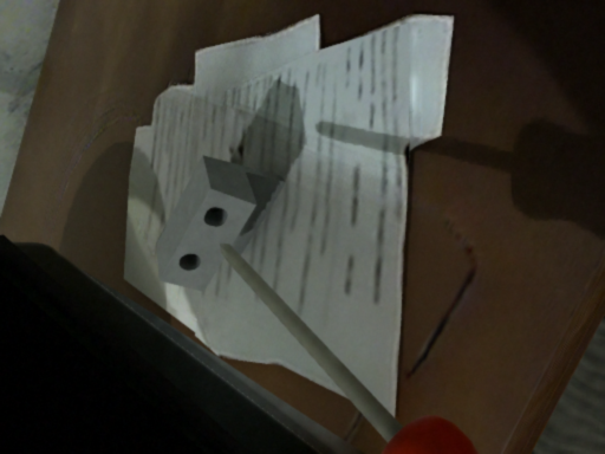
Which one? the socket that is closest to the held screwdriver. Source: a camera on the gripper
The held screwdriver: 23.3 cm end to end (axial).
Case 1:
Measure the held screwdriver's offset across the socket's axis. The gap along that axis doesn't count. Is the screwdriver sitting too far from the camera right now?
No
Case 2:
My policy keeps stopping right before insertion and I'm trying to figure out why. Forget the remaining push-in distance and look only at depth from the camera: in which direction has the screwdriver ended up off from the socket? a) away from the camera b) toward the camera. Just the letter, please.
b
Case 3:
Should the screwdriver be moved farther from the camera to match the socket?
Yes
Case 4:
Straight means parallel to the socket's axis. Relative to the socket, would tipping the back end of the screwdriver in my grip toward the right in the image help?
No
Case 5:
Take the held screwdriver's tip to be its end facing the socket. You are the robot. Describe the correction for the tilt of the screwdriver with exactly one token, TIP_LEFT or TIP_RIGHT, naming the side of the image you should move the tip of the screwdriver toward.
TIP_RIGHT
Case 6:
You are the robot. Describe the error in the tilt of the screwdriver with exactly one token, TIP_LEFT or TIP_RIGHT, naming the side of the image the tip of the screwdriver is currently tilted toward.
TIP_LEFT
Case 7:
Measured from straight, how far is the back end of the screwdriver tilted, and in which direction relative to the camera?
7.0°, toward the camera
